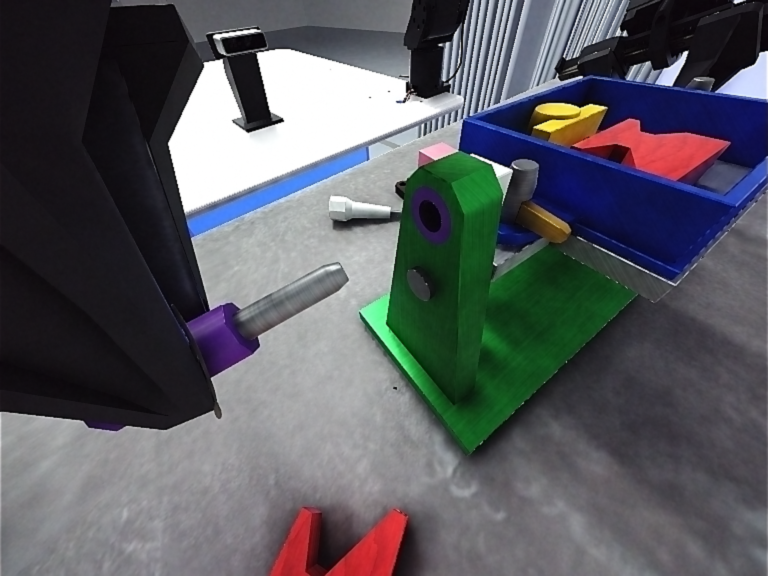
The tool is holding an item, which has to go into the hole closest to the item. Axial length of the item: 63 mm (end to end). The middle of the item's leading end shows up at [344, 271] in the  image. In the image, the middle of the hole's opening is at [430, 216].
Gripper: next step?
Swing the item's back end 11° toward the camera, pivoting on its leading end. Move the item 2 mm up in the image and 1 mm toward the camera. Then guide it straight in.

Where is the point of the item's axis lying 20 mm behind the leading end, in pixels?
[275, 308]

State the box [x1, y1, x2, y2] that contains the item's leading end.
[337, 260, 350, 281]

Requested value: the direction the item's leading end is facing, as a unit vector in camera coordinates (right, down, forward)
[0.86, -0.49, 0.15]

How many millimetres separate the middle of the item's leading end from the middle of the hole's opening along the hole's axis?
31 mm

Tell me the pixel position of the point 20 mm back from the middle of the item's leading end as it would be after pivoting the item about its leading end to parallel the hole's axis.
[273, 308]

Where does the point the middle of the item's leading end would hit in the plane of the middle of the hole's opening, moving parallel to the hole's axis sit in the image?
[430, 224]

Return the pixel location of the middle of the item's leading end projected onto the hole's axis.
[341, 262]

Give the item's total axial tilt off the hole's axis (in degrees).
11
